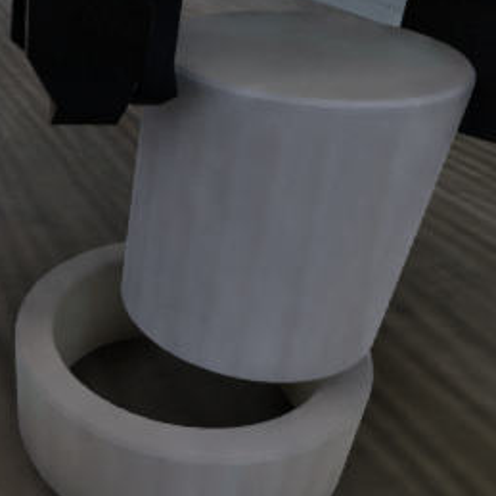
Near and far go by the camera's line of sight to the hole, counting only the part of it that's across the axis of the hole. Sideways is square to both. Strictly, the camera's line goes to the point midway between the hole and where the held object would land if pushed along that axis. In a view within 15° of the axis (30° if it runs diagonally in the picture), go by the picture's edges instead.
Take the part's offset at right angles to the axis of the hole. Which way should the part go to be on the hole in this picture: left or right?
left
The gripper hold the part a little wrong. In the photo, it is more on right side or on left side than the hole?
Right side
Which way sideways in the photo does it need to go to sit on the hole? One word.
left
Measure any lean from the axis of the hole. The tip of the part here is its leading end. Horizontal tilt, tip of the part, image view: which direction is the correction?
Right
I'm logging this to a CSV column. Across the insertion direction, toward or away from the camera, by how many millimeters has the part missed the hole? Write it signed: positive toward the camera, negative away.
-4.1
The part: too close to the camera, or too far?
Too far
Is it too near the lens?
No
